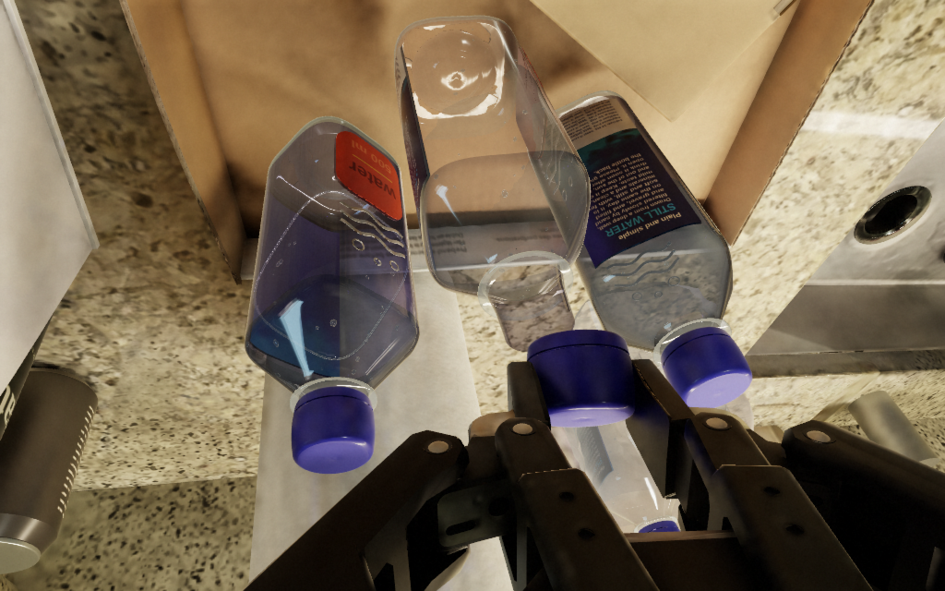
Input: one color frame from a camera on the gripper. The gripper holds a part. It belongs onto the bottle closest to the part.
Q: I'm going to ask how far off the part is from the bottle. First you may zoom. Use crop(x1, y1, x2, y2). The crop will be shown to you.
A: crop(480, 220, 720, 460)
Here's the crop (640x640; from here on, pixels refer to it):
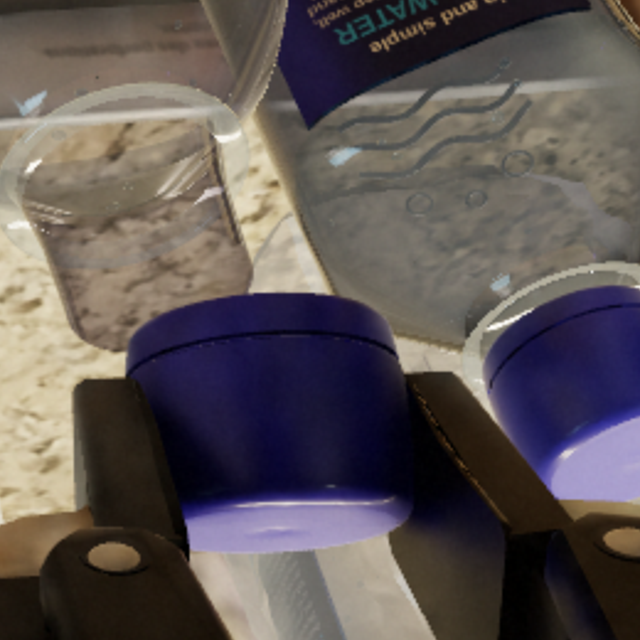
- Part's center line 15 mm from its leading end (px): (269, 467)
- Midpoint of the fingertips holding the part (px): (260, 453)
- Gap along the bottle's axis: 12 mm
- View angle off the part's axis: 72°

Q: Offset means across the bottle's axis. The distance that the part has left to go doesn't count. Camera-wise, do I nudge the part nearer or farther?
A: farther

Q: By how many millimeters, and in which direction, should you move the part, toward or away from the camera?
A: 3 mm away from the camera
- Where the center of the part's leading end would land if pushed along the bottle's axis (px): (226, 254)
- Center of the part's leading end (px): (256, 334)
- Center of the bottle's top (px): (159, 294)
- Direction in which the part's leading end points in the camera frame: [-0.02, -0.92, 0.40]

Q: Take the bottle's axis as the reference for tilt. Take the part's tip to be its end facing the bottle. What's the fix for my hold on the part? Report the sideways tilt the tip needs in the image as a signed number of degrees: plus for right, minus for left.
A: -14°

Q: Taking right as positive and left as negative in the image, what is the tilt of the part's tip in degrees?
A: 14°
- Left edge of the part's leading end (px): (126, 347)

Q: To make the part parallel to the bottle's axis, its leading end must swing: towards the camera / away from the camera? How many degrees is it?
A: 15° away
